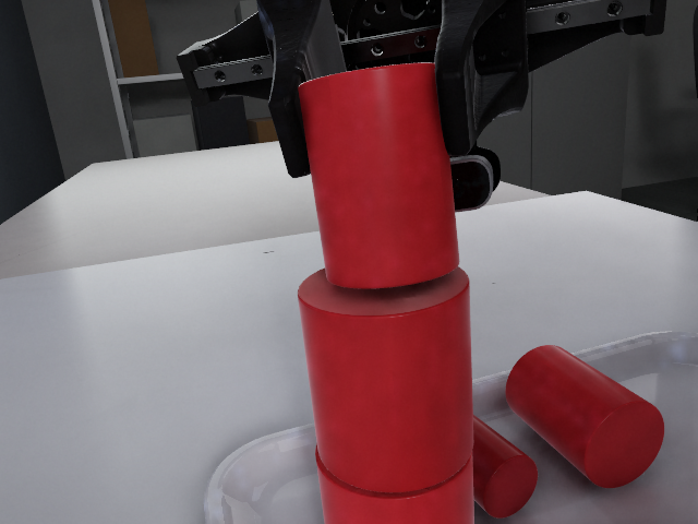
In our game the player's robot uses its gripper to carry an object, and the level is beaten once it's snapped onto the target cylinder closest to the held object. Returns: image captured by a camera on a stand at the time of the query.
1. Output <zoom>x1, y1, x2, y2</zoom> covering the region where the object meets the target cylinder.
<zoom>140, 0, 510, 370</zoom>
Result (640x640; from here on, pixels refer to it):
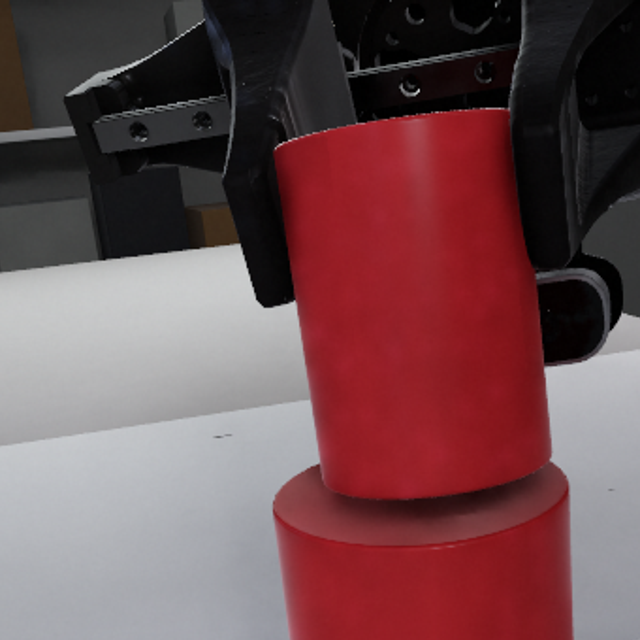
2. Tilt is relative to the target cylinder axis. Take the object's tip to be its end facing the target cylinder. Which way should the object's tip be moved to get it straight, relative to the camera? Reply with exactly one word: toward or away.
away
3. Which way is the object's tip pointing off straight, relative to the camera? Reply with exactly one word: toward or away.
toward
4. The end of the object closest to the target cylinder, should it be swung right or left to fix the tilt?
It should be swung left.
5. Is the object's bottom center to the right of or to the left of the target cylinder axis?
Right
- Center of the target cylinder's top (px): (418, 486)
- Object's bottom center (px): (436, 466)
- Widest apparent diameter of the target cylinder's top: 297 px
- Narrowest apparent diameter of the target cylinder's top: 105 px
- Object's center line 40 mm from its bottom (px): (403, 197)
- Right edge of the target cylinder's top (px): (568, 475)
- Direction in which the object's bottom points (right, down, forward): [0.14, 0.97, 0.22]
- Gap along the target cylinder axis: 2.5 mm
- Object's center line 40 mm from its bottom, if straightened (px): (416, 195)
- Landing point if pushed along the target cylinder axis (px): (437, 482)
